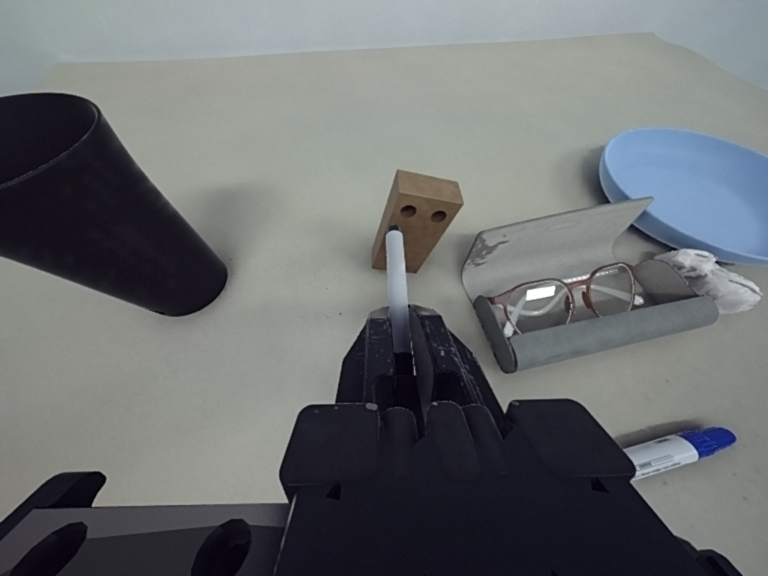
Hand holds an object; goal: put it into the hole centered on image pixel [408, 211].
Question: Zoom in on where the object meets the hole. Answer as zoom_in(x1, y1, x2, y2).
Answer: zoom_in(340, 200, 450, 310)
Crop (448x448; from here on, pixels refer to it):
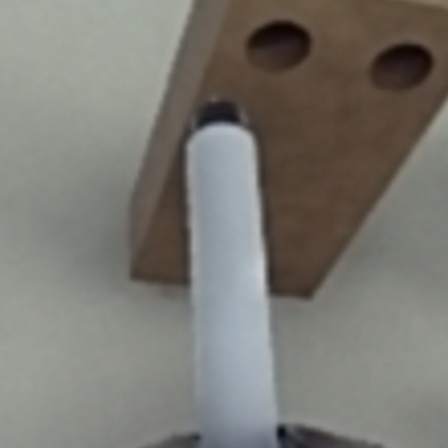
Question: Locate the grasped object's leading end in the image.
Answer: (218,115)
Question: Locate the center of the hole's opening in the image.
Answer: (278,47)
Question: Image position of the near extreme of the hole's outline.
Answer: (276,21)
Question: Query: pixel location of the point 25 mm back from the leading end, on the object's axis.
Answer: (227,260)
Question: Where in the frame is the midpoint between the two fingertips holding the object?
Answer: (237,446)
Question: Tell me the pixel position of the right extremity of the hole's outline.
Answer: (311,43)
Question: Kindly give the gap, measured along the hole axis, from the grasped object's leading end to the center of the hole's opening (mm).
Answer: 15.2
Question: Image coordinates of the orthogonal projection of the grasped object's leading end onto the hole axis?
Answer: (286,122)
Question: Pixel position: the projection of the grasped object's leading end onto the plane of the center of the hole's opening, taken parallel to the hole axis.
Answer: (213,39)
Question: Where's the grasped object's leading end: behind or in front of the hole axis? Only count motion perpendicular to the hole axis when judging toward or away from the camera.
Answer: in front
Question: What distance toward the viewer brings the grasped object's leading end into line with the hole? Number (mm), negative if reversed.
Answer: -3.1
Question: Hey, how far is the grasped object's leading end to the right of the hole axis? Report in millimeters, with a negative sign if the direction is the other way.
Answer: -9.6
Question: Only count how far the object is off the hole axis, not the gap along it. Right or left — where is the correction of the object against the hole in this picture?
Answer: Right
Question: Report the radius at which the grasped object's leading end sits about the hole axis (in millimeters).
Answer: 10.1
